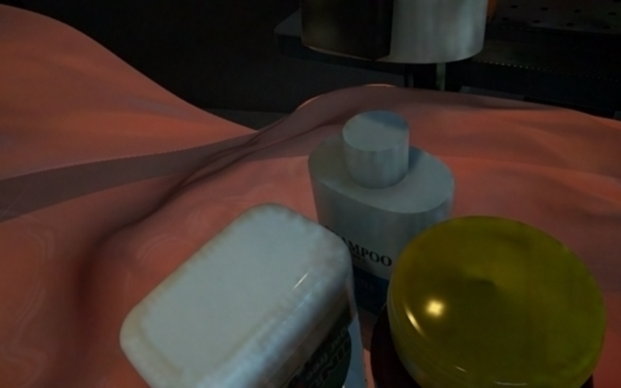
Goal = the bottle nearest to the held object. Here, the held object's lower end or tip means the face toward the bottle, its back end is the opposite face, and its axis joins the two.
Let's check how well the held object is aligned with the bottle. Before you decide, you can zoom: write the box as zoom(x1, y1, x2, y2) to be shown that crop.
zoom(270, 0, 500, 230)
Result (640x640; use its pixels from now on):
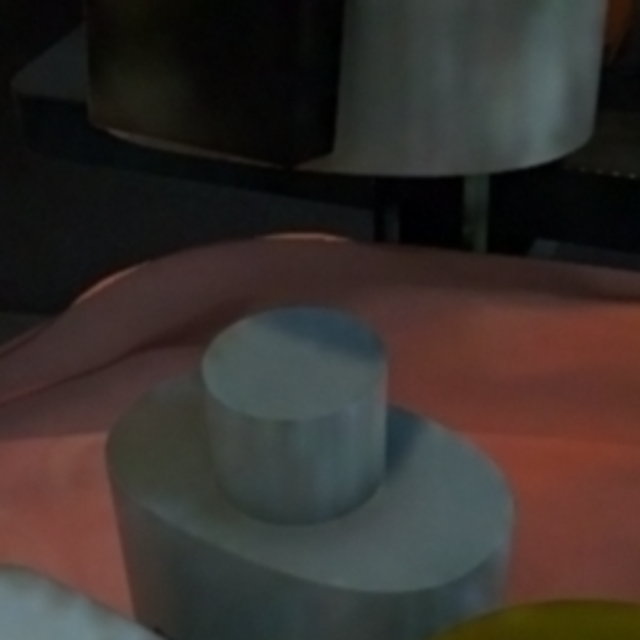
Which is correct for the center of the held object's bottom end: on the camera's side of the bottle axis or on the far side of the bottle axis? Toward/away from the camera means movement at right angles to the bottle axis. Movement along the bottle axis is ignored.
far side
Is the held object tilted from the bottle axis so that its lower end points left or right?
left
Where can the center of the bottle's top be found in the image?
[293, 360]
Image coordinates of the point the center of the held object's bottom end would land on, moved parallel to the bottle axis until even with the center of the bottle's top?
[333, 320]
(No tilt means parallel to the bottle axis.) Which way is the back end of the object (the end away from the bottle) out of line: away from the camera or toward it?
Away from the camera
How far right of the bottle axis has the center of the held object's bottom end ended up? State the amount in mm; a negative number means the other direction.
4.1
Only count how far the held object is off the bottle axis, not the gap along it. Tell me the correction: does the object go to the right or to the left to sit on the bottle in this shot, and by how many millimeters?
To the left, 4.1 millimeters
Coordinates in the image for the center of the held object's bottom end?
[328, 126]
